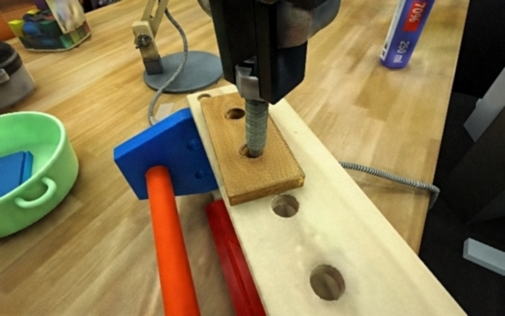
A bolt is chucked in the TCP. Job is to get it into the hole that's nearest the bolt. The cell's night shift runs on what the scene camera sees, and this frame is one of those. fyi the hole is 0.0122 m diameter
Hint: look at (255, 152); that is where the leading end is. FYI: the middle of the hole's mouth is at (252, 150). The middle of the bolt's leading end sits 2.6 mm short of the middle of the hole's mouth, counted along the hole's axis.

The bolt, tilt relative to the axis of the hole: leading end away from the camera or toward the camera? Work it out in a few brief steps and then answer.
Leading end at (255, 152)
30 mm back along its center line: (256, 108)
If it were straight, that would be at (254, 107)
The difference has a component of 1.5 px toward the camera
At about 1.28 px/mm, that's 1.5 / 1.28 = 1.2 mm
Its tail end leans asin(1.2 / 30) = 2° that way, so its leading end points away from the camera
Answer: Away
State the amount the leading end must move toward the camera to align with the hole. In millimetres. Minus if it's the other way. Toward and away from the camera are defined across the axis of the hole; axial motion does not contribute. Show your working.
Leading end at (255, 152), hole at (252, 150)
Gap along the axis ≈ 2.6 mm
Pushed straight in, it lands at (255, 155)
Its miss has a component of 5.4 px toward the camera
Scale that way ≈ 1.26 px/mm
Offset = 5.4 / 1.26 = 4.3 mm
Answer: -4.3
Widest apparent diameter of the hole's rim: 21 px
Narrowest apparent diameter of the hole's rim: 15 px
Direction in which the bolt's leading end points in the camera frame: [-0.01, 0.66, 0.75]
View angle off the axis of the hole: 45 degrees
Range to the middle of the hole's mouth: 14.7 cm
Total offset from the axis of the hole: 4.6 mm
